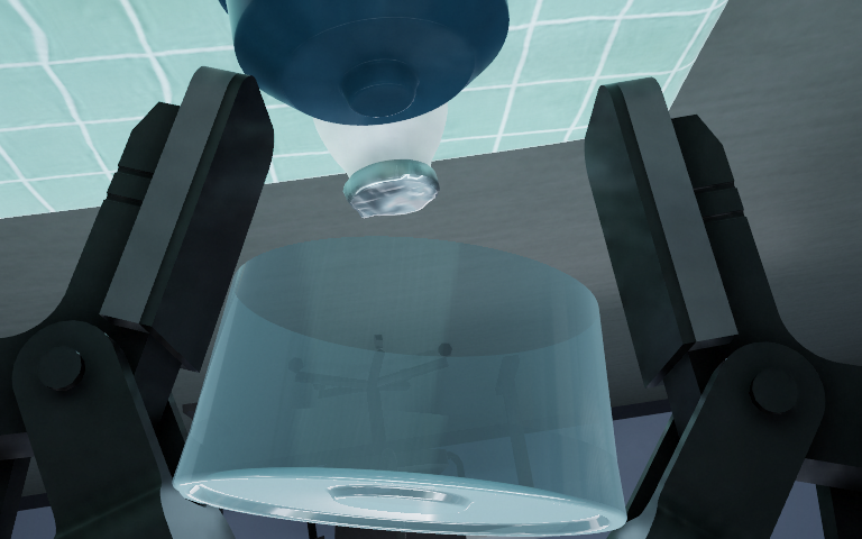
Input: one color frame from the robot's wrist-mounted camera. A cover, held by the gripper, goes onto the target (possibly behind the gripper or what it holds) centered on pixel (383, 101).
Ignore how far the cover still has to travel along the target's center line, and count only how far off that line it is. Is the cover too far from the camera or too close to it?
Too close to the camera, by 6.6 mm.

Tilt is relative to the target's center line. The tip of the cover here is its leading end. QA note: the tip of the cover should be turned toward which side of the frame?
Left

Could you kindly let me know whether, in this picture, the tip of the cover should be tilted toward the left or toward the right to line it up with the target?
The tip should be tilted toward the left.
